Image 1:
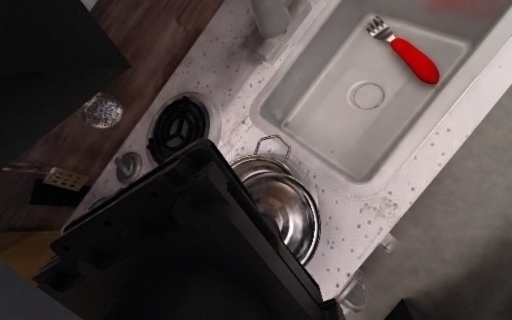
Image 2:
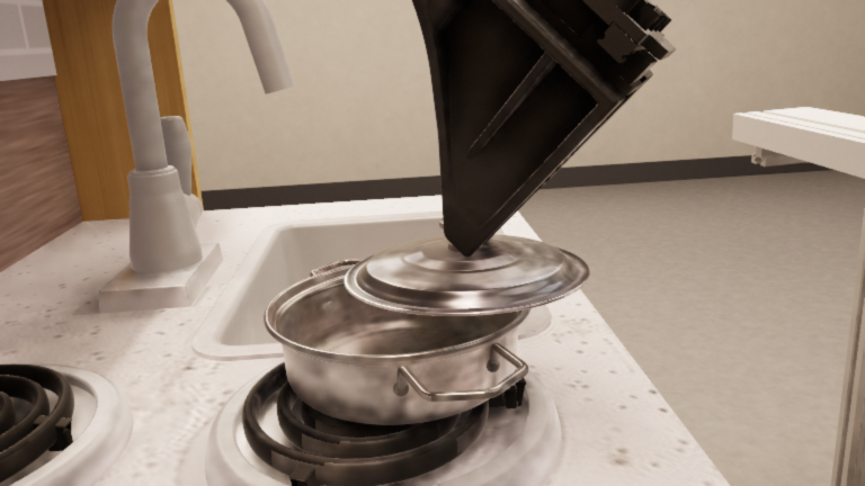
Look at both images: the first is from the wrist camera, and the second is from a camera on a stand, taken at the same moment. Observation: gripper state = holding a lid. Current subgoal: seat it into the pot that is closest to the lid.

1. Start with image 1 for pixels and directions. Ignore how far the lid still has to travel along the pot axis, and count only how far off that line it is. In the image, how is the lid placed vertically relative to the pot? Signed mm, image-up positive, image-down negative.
-14.9 mm
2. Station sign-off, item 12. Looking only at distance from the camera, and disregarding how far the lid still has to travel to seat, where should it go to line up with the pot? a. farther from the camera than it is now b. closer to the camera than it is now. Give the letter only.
a
